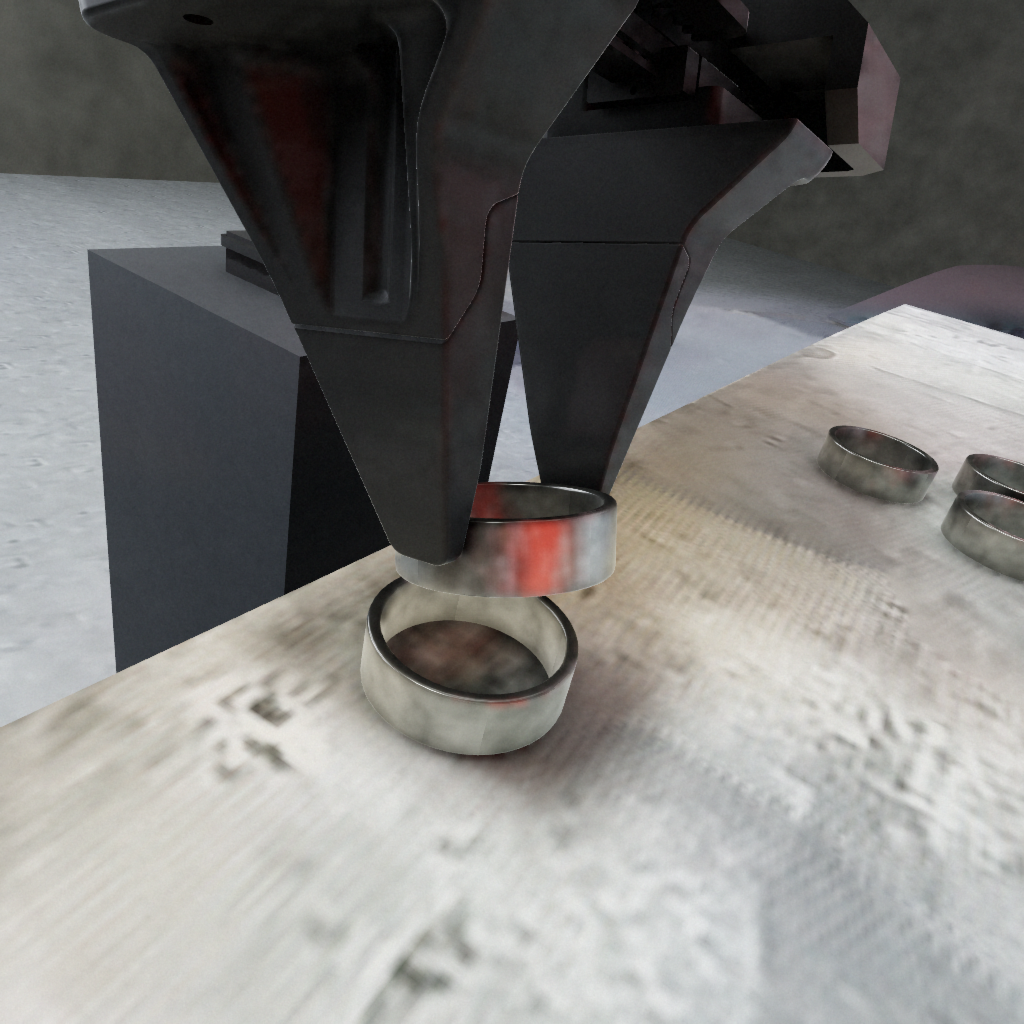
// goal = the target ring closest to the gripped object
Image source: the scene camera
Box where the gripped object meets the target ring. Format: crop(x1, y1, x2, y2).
crop(290, 390, 700, 800)
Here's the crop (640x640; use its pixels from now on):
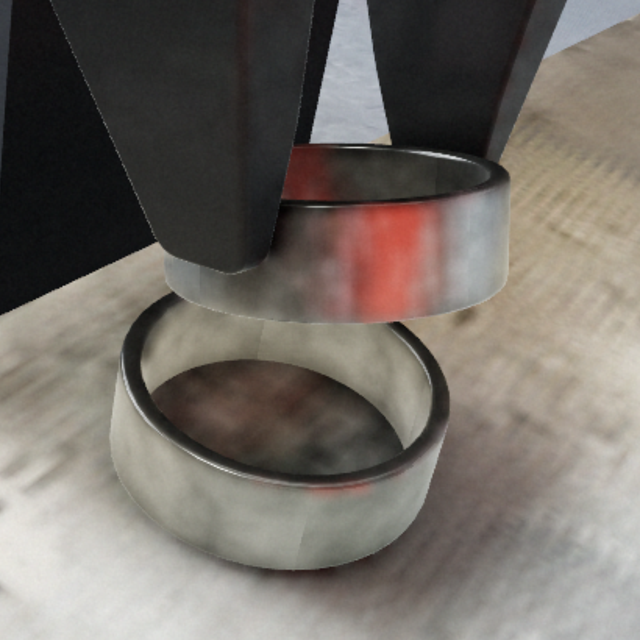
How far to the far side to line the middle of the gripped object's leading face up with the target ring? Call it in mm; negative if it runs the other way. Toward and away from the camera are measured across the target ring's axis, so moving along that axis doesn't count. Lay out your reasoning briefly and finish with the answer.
Bottom at [336, 274], target ring at [289, 368]
Gap along the axis ≈ 11.5 mm
Pushed straight on, it lands at [317, 355]
Its miss has a component of 18.9 px to the far side
Scale that way ≈ 5.29 px/mm
Offset = 18.9 / 5.29 = 3.6 mm
So: -3.6
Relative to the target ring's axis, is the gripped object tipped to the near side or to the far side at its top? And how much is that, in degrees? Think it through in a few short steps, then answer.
If it were straight, the gripped object would be seen about 57° from end-on
It's seen about 75° from end-on
Its top leans 75 - 57 = 18° to the far side, so its bottom points to the near side
So: far side, 18°
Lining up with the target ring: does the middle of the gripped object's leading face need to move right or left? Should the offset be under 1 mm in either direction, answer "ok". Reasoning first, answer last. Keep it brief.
Bottom at [336, 274], target ring at [289, 368]
Gap along the axis ≈ 11.5 mm
Pushed straight on, it lands at [317, 355]
Its miss has a component of 24.7 px right
Scale that way ≈ 8.69 px/mm
Offset = 24.7 / 8.69 = 2.8 mm
So: left
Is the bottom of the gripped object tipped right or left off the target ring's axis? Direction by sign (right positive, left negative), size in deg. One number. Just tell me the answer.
12
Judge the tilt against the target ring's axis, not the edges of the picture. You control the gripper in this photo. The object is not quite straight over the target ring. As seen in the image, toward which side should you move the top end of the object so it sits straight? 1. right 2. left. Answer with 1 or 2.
1
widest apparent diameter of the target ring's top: 334 px
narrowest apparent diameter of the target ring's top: 205 px
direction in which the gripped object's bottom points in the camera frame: [0.00, 0.98, 0.19]
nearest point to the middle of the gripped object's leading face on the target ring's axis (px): [307, 285]
